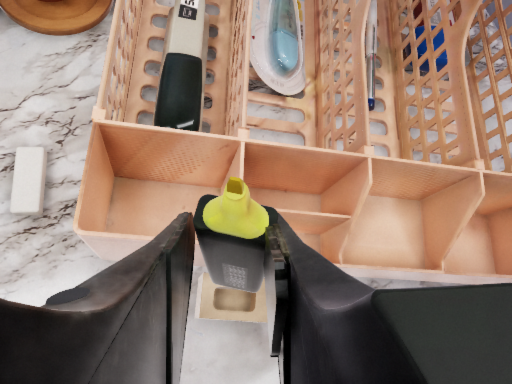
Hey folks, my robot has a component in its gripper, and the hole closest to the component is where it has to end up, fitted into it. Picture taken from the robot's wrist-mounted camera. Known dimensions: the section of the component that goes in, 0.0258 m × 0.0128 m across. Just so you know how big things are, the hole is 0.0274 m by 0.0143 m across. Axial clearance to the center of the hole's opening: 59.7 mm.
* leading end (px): (237, 277)
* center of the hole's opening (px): (234, 299)
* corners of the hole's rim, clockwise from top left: (214, 286), (256, 289), (255, 312), (212, 309)
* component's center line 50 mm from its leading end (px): (236, 242)
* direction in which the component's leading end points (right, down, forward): [-0.04, 0.47, 0.88]
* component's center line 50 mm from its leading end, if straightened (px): (261, 264)
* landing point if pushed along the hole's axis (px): (220, 286)
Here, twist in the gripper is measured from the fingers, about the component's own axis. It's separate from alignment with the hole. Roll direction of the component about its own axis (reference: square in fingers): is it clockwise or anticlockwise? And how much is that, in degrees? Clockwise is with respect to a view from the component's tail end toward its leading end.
clockwise, 13°
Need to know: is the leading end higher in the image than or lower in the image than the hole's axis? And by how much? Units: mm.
higher, 7.5 mm
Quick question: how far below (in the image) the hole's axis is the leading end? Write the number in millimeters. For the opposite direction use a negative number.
-7.5
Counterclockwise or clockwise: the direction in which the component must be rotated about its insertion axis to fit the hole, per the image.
counterclockwise
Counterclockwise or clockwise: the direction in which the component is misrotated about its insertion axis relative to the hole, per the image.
clockwise
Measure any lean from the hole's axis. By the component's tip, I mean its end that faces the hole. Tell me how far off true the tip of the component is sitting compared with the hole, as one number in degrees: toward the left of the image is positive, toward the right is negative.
-11°
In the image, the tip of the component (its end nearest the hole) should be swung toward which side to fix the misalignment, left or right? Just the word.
left
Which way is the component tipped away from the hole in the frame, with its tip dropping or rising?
dropping
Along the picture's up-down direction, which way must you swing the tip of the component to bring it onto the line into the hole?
Upward
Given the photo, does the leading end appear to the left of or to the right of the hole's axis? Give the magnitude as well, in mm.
left, 9.7 mm
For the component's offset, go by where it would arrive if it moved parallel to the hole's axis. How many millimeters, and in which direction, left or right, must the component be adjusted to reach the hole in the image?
9.7 mm, right
